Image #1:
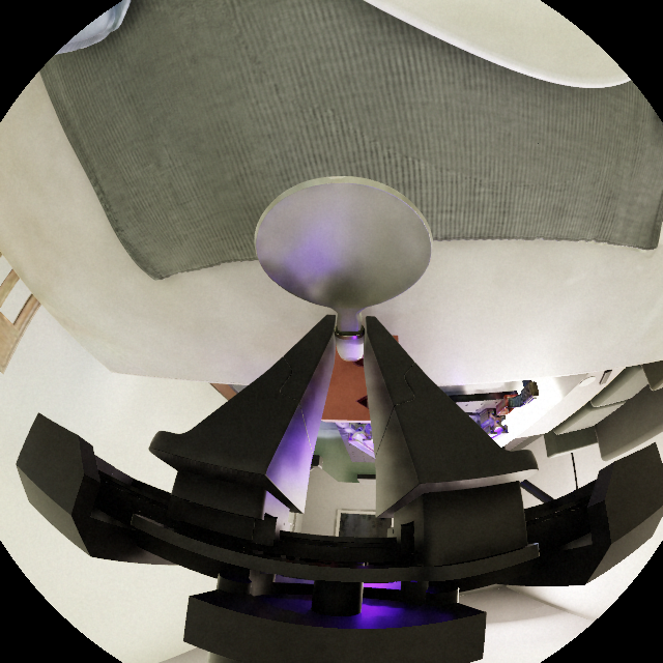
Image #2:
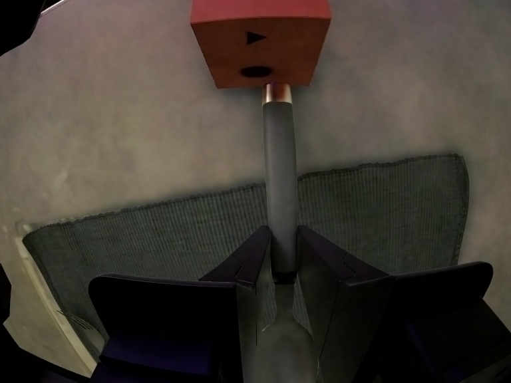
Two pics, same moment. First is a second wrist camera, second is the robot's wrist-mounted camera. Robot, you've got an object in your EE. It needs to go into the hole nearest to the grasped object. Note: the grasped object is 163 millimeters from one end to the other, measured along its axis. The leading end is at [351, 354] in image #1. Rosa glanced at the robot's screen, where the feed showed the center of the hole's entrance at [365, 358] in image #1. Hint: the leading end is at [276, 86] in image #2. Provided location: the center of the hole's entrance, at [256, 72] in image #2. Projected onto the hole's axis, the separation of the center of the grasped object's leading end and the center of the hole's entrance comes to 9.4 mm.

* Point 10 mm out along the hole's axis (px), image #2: [256, 88]
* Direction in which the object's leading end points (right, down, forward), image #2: [-0.02, -0.98, 0.21]
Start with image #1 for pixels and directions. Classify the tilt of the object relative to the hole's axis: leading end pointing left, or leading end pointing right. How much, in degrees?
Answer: Left, 1°
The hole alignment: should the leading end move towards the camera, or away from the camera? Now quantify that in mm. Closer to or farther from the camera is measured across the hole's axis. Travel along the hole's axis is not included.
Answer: Away, 1 mm
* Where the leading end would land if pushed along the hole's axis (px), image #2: [275, 71]
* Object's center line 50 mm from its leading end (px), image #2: [281, 179]
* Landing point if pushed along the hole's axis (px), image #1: [351, 358]
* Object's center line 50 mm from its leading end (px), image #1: [350, 340]
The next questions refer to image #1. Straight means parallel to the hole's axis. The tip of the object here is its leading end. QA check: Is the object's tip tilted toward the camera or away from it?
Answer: The tip is tilted 8° away from the camera.
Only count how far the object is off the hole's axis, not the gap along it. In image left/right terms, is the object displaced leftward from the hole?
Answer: Yes
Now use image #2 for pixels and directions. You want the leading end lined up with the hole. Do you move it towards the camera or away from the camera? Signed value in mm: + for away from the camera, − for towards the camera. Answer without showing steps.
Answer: 0
